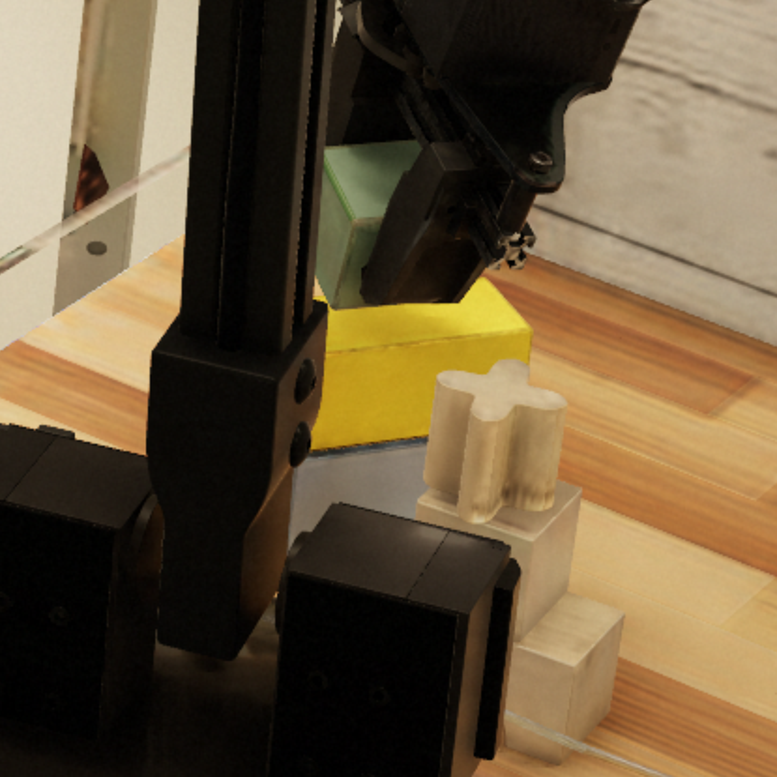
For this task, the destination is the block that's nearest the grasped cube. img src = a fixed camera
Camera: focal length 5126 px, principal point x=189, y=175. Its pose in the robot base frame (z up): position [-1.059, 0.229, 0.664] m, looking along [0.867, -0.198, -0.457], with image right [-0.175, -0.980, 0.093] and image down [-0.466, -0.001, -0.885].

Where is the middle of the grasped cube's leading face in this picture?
x=367, y=268
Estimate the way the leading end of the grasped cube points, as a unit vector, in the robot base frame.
[0.24, 0.04, -0.97]
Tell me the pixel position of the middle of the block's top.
x=402, y=314
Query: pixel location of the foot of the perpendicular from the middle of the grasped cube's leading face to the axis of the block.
x=411, y=238
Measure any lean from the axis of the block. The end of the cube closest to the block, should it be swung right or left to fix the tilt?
It should be swung right.
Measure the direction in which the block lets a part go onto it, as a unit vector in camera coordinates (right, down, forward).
[-0.09, 0.88, 0.46]
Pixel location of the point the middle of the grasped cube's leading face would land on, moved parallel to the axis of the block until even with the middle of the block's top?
x=357, y=344
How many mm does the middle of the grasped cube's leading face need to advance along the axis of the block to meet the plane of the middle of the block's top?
21.3 mm
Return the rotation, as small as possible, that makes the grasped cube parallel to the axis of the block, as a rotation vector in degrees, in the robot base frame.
[-2, 14, 0]
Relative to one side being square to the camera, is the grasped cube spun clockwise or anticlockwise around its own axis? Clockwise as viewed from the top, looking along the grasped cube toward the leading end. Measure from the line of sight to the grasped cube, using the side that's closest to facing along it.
anticlockwise
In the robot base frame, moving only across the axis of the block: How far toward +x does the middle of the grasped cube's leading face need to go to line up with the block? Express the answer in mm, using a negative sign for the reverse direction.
15.1
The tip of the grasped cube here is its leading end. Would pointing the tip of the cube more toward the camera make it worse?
No
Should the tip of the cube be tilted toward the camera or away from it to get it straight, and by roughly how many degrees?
Toward the camera, 13°
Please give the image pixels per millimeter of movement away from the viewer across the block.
1.9
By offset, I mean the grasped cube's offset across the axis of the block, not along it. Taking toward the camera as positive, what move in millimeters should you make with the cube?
-18.4 mm
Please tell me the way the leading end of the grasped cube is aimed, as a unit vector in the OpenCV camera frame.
[-0.17, 0.74, 0.64]
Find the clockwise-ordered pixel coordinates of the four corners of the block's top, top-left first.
x=268, y=299, x=486, y=274, x=536, y=328, x=314, y=355
